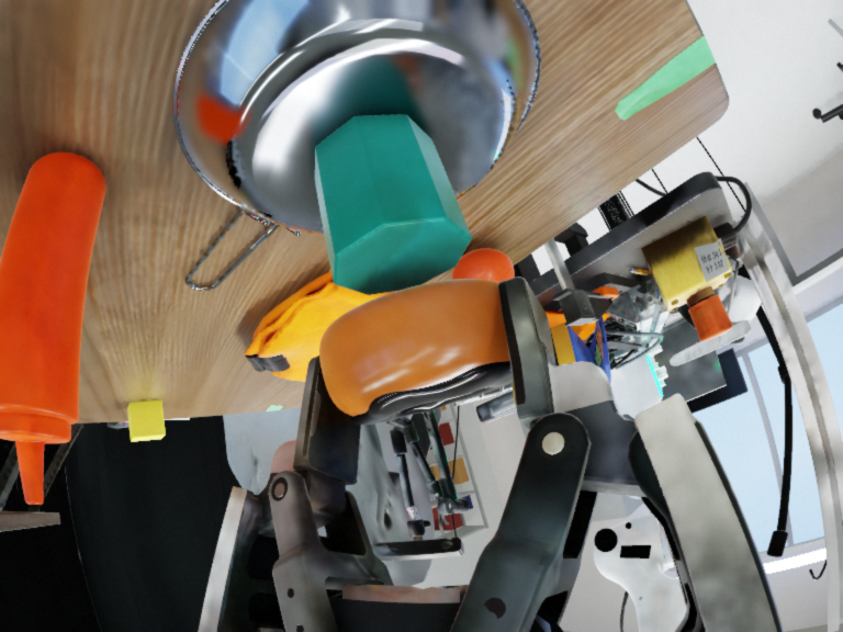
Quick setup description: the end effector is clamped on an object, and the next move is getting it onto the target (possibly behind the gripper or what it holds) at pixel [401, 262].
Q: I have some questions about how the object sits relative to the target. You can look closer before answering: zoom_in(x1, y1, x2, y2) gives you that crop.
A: zoom_in(270, 150, 540, 420)
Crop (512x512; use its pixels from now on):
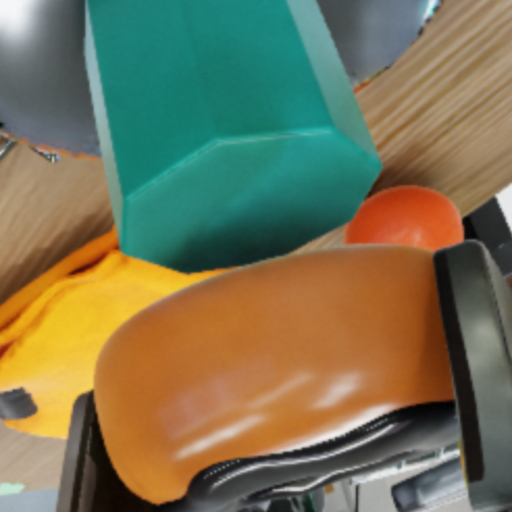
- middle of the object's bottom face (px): (272, 308)
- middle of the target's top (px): (250, 212)
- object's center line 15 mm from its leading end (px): (296, 400)
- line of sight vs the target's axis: 63°
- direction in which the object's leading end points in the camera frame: [-0.24, -0.94, 0.25]
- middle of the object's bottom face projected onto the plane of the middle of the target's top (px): (257, 254)

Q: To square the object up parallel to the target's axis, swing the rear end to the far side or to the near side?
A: near side

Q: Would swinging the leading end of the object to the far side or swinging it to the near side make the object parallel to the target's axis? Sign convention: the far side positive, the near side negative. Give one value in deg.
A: 5

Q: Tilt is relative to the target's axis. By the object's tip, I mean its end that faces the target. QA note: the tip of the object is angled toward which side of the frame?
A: Right

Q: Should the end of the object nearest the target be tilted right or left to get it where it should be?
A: left

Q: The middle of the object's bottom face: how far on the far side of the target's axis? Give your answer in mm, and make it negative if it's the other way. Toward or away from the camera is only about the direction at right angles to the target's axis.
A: 14.8

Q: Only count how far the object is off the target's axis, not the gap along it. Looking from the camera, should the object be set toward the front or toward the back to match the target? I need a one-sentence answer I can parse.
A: It should be set toward the front.
